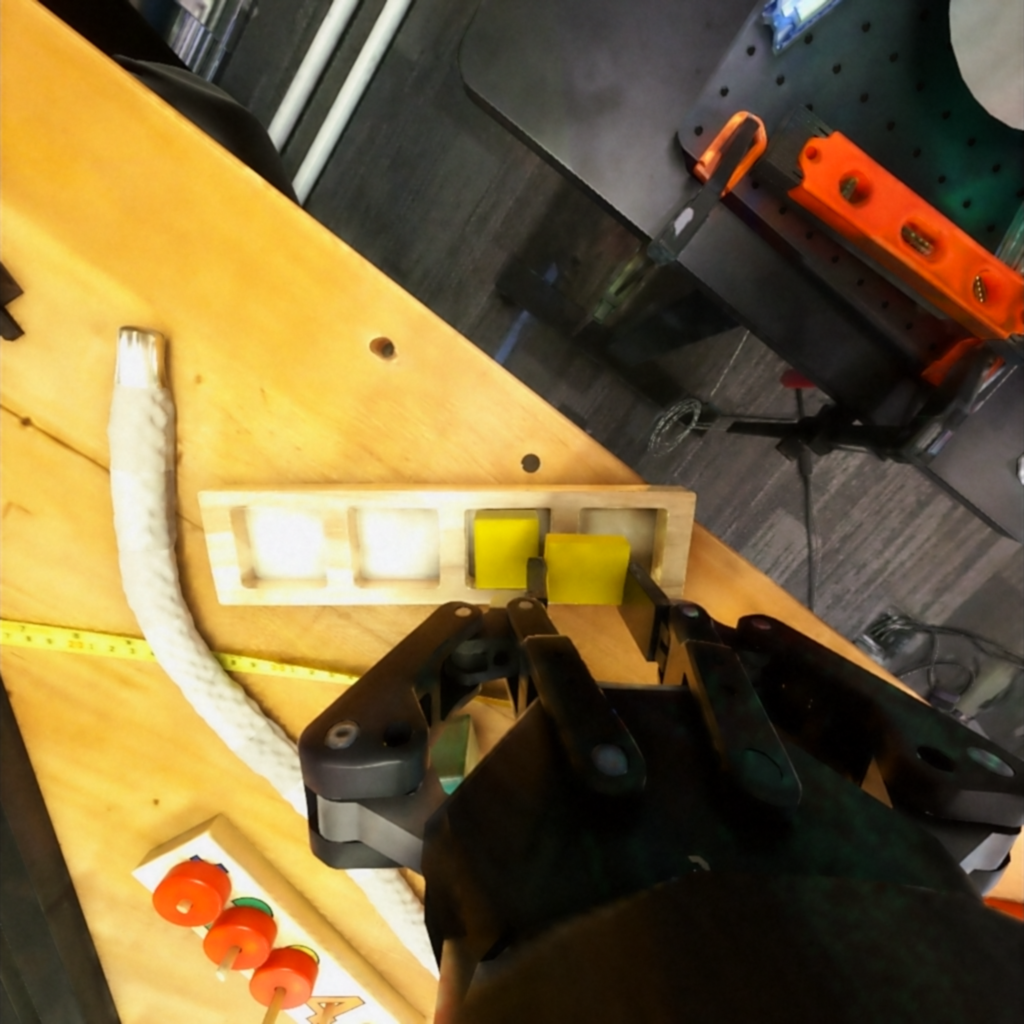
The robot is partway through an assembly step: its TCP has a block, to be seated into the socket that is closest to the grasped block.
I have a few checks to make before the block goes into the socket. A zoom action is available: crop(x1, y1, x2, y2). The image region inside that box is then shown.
crop(450, 420, 770, 740)
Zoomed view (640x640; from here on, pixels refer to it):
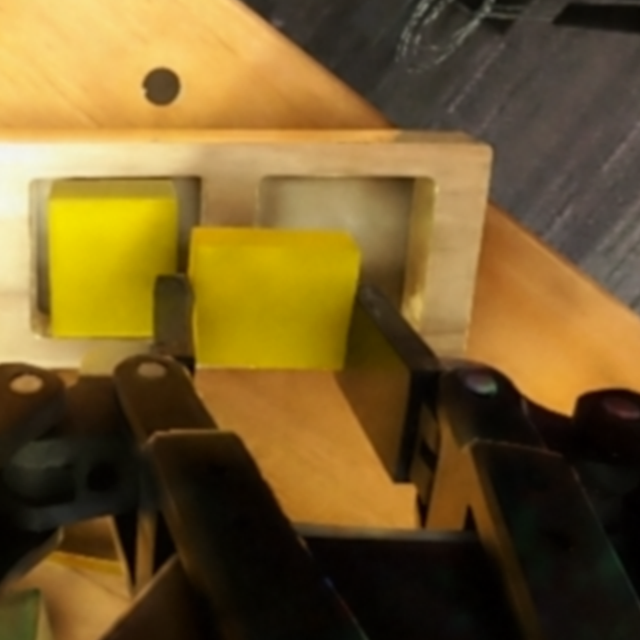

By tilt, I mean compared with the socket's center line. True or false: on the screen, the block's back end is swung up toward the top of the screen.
False

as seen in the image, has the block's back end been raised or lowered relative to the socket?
it's been lowered.
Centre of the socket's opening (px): [340, 257]
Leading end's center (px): [263, 286]
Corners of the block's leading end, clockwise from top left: [189, 226], [347, 230], [334, 344], [183, 340]
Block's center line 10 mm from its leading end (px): [271, 308]
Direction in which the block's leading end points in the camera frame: [0.01, -0.31, 0.95]
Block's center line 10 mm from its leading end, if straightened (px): [273, 305]
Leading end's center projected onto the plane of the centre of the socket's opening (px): [251, 263]
